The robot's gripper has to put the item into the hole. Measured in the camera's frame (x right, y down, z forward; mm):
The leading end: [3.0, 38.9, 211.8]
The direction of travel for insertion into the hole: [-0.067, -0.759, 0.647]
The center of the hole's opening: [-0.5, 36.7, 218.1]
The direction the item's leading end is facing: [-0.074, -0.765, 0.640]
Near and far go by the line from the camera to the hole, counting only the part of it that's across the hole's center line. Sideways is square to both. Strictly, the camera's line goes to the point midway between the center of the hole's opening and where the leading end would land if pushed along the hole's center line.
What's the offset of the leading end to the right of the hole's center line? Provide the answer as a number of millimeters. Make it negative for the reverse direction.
3

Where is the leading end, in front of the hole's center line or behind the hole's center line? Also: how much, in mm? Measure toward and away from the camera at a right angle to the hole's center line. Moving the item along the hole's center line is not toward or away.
3 mm in front

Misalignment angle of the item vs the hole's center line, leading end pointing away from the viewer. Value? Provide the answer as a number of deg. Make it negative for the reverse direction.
-1

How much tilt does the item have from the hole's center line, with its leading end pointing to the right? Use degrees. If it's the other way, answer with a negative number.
0
